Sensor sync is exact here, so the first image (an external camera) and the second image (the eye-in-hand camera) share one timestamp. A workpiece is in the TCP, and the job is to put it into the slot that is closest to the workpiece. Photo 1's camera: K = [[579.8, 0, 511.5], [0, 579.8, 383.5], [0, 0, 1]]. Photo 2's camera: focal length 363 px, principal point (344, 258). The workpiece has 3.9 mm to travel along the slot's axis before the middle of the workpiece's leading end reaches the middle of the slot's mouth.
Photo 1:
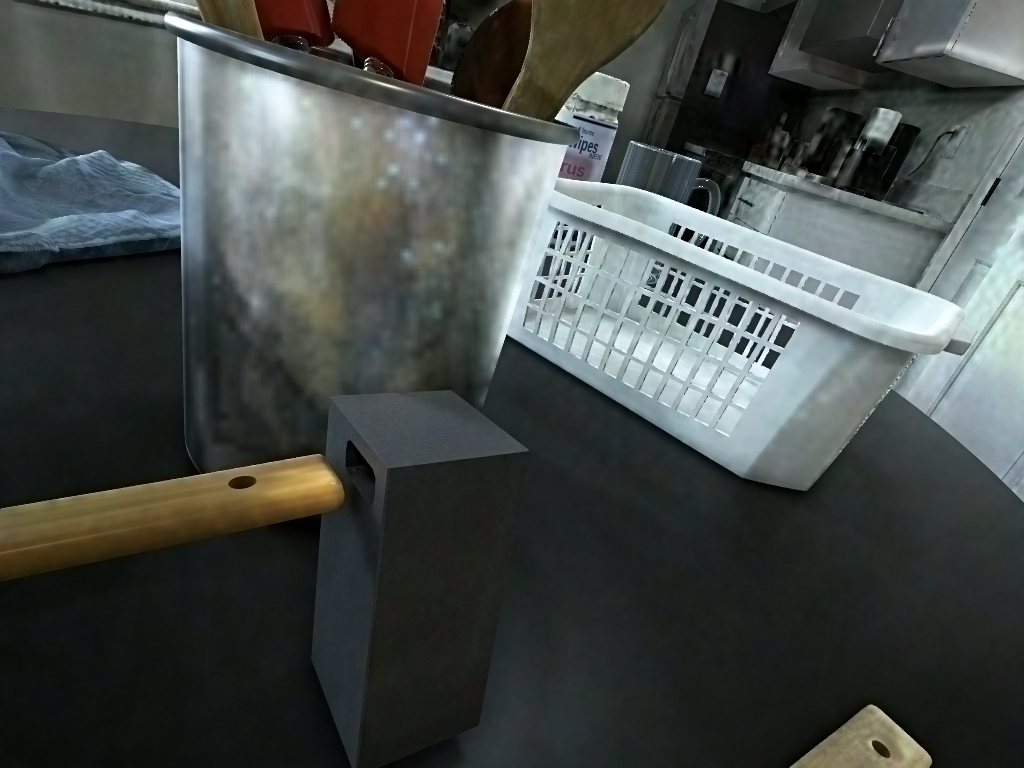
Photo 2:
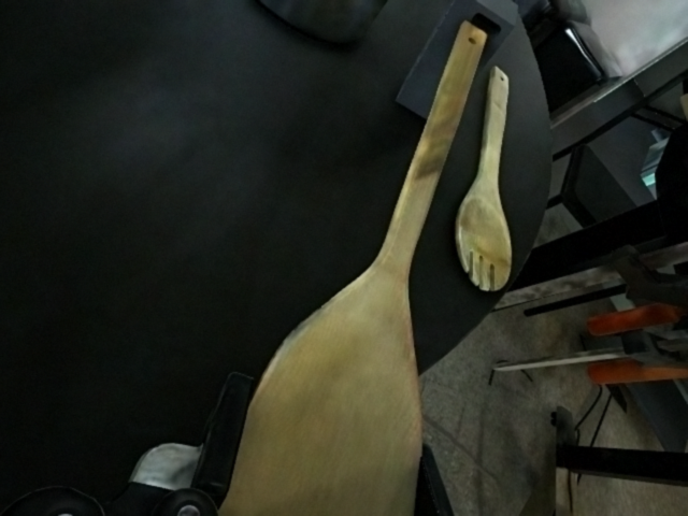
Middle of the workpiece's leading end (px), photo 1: (334, 479)
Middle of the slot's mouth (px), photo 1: (359, 472)
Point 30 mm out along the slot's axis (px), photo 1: (216, 489)
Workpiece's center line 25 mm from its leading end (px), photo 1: (218, 500)
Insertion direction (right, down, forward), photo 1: [0.83, -0.04, 0.56]
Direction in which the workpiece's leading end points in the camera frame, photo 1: [0.84, -0.10, 0.54]
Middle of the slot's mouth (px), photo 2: (485, 26)
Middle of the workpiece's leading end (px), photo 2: (473, 30)
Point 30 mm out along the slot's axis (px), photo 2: (480, 46)
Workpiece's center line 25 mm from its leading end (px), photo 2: (467, 49)
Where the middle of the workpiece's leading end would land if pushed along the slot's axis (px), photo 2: (474, 28)
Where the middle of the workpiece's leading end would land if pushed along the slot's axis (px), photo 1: (350, 477)
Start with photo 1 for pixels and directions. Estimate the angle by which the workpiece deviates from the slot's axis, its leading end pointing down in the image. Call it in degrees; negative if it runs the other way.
-3.3
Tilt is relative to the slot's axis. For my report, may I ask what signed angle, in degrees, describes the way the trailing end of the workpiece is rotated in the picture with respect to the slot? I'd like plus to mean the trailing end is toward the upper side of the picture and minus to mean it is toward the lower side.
-3.3°
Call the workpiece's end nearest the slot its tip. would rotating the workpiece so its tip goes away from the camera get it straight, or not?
yes
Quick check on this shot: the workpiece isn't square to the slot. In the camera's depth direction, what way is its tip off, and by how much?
Toward the camera, 1.7°
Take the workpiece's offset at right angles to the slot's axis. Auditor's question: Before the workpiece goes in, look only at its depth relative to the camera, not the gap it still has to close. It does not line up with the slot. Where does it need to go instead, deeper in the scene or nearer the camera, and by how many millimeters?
Nearer the camera, 6.7 mm
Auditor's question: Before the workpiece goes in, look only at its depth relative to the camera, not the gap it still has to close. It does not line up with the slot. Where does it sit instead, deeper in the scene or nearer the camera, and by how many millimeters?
Deeper in the scene, 6.7 mm
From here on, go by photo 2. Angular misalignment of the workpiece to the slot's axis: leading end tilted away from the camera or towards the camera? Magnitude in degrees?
3.5° towards
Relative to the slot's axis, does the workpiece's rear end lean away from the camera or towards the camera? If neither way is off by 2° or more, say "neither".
Away
